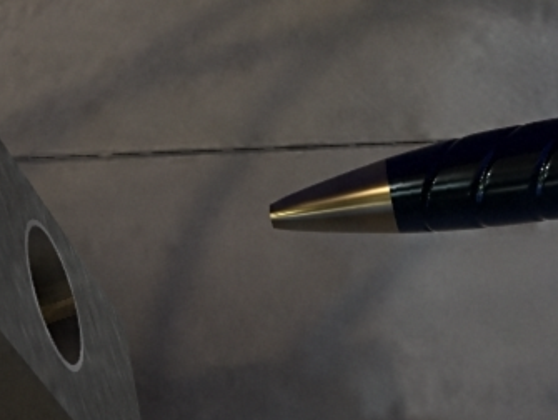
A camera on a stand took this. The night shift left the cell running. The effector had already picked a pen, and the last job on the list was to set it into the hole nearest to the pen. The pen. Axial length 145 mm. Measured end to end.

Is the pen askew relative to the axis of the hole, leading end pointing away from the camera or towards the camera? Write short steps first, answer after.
If it were straight, the pen would be seen about 85° from end-on
It's seen about 81° from end-on
Its tail end leans 85 - 81 = 4° towards the camera, so its leading end points away from the camera
Answer: Away
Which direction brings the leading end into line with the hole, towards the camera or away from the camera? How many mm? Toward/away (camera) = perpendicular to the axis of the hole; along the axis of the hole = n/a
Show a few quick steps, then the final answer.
Leading end at (272, 216), hole at (54, 294)
Gap along the axis ≈ 26.4 mm
Pushed straight in, it lands at (57, 290)
Its miss has a component of 3.4 px away from the camera
Scale that way ≈ 2.14 px/mm
Offset = 3.4 / 2.14 = 1.6 mm
Answer: Towards, 1.6 mm
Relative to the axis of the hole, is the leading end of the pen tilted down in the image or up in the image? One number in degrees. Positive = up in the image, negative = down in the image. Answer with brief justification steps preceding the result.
Leading end at (272, 216)
30 mm back along its center line: (535, 171)
If it were straight, that would be at (522, 129)
The difference has a component of 43.7 px down in the image
At about 9.13 px/mm, that's 43.7 / 9.13 = 4.8 mm
Its tail end leans asin(4.8 / 30) = 9° that way, so its leading end points up in the image
Answer: 9
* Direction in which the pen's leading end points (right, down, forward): [-0.97, 0.19, 0.16]
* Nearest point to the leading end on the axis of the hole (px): (271, 219)
